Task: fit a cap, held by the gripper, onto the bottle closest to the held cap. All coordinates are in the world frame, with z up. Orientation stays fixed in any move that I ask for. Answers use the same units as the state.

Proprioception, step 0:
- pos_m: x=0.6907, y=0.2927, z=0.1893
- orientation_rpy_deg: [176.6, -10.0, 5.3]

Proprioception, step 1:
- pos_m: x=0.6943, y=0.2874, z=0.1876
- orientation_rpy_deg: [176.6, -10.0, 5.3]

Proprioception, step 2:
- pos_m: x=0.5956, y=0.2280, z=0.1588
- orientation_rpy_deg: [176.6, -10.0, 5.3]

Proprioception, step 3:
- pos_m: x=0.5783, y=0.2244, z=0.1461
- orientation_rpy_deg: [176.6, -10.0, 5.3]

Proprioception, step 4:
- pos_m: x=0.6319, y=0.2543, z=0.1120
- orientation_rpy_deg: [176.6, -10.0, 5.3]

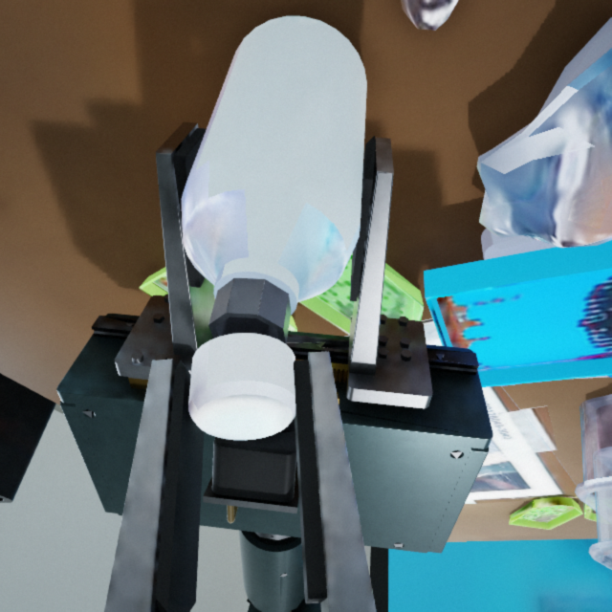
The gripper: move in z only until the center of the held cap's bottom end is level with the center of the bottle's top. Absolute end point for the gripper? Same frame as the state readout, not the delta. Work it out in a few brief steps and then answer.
Now at x=0.6319, y=0.2543, z=0.1120
Move by x=0.0000, y=0.0000, z=-0.0051
x: 0.6319 + 0.0000 = 0.6319
y: 0.2543 + 0.0000 = 0.2543
z: 0.1120 - 0.0051 = 0.1069
Answer: x=0.6319, y=0.2543, z=0.1069
